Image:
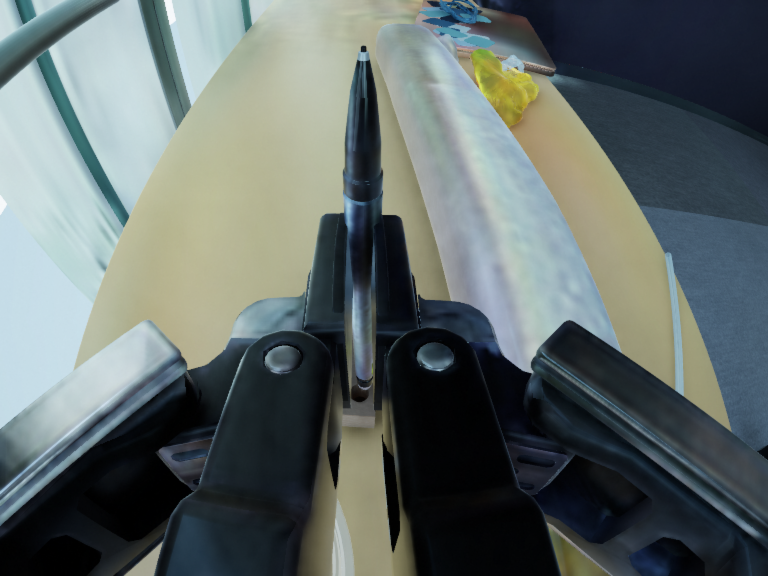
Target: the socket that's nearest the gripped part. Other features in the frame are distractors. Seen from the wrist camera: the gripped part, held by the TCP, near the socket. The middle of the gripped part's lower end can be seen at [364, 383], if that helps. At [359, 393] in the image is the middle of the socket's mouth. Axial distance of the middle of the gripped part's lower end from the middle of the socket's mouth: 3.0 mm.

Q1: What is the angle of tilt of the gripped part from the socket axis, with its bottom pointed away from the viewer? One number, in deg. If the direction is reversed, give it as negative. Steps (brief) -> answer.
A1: Bottom at [364, 383]
50 mm back along its center line: [363, 339]
If it were straight, that would be at [364, 337]
The difference has a component of 1.9 px toward the viewer
At about 2.58 px/mm, that's 1.9 / 2.58 = 0.7 mm
Its top leans asin(0.7 / 50) = 1° that way, so its bottom points away from the viewer
So: 1
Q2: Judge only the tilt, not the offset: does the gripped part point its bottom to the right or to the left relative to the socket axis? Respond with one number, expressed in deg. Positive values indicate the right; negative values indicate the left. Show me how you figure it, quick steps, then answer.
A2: Bottom at [364, 383]
50 mm back along its center line: [363, 339]
If it were straight, that would be at [364, 337]
The difference has a component of 0.7 px to the left
At about 2.87 px/mm, that's 0.7 / 2.87 = 0.2 mm
Its top leans asin(0.2 / 50) = 0° that way
So: 0
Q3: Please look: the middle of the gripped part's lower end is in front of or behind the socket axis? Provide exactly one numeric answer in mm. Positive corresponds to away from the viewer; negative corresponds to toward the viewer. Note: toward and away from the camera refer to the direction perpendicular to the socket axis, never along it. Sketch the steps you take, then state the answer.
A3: Bottom at [364, 383], socket at [359, 393]
Gap along the axis ≈ 3.0 mm
Pushed straight in, it lands at [364, 385]
Its miss has a component of 7.3 px away from the viewer
Scale that way ≈ 1.99 px/mm
Offset = 7.3 / 1.99 = 3.7 mm
So: 3.7
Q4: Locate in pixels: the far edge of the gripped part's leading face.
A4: [364, 377]
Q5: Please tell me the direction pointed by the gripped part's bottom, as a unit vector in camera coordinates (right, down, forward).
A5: [-0.04, 0.54, 0.84]
